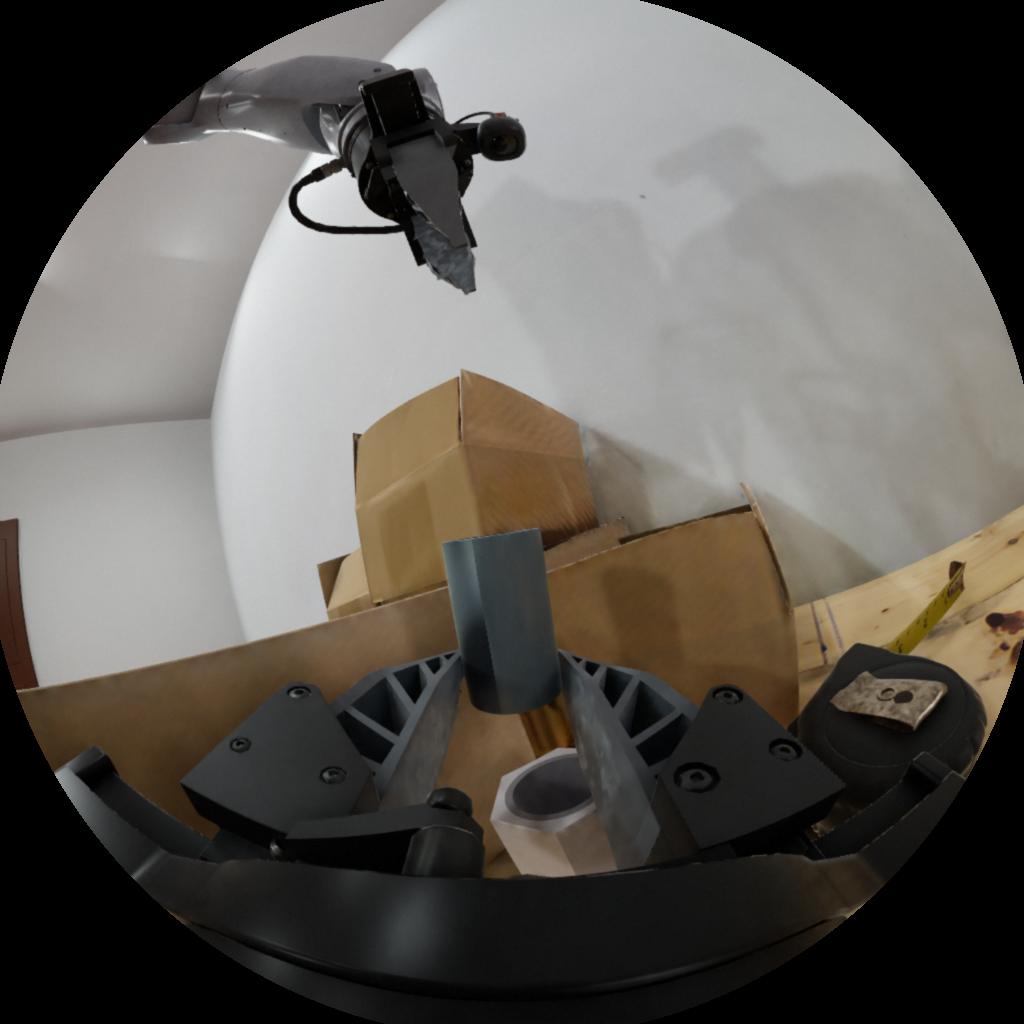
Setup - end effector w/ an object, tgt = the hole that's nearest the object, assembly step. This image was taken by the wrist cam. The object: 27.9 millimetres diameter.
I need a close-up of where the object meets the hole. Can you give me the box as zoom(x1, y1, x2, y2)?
zoom(330, 530, 810, 1010)
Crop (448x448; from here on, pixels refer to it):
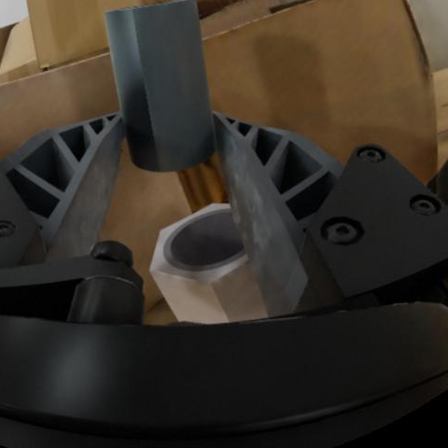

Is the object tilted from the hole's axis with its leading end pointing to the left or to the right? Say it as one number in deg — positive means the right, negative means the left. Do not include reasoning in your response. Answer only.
-10

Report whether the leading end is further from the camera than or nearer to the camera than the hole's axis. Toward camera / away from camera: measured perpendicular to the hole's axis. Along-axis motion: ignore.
Further

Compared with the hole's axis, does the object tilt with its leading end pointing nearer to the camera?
No

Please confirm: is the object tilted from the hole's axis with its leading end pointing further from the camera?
Yes

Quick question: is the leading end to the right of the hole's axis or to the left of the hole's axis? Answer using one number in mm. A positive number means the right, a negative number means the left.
-1

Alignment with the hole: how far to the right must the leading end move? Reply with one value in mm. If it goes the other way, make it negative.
1

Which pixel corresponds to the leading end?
x=173, y=151

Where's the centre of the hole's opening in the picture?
x=212, y=237

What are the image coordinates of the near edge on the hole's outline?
x=222, y=261

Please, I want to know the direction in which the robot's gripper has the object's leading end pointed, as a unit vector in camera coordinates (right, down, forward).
[0.15, 0.99, -0.04]

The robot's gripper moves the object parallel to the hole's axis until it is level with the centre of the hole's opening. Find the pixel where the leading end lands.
x=206, y=232

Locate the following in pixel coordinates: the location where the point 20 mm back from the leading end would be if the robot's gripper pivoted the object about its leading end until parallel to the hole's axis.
x=152, y=95
